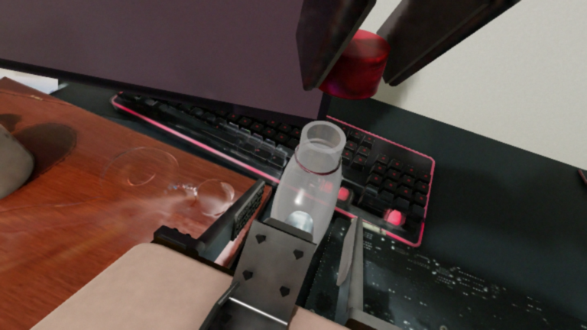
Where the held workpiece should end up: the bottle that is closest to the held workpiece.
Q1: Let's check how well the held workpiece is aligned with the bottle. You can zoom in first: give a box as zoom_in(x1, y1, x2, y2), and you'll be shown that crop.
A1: zoom_in(270, 10, 450, 190)
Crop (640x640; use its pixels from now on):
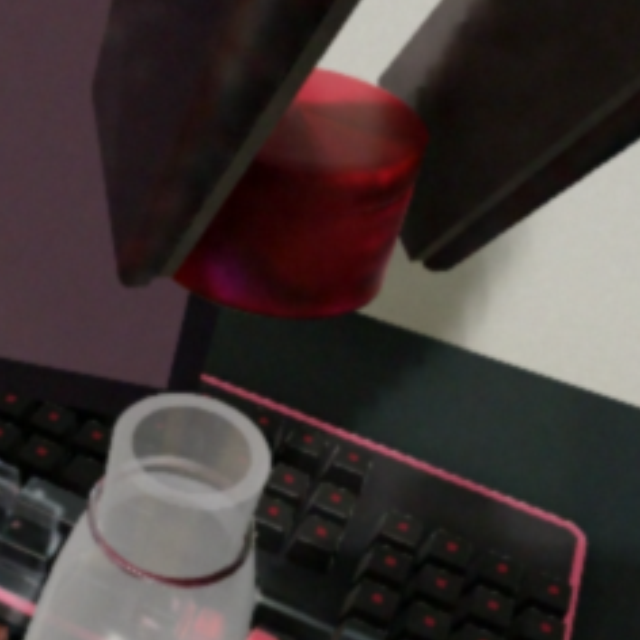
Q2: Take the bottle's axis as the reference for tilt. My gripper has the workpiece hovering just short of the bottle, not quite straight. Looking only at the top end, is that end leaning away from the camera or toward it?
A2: Away from the camera.
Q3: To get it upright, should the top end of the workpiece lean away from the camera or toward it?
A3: toward
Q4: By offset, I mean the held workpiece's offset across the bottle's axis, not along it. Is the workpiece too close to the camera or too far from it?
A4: Too far
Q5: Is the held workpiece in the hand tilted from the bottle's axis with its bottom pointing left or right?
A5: right
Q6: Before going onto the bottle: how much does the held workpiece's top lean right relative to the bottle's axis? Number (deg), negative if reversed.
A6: -4
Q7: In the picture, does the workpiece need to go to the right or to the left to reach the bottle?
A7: It needs to go to the left.
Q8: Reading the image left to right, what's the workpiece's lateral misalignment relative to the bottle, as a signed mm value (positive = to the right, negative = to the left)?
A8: +2.4 mm
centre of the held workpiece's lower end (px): (267, 252)
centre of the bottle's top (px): (192, 448)
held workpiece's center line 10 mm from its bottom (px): (285, 176)
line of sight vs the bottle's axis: 46 deg
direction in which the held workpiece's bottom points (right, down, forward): [-0.07, 0.67, 0.74]
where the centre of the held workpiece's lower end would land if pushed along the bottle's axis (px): (209, 443)
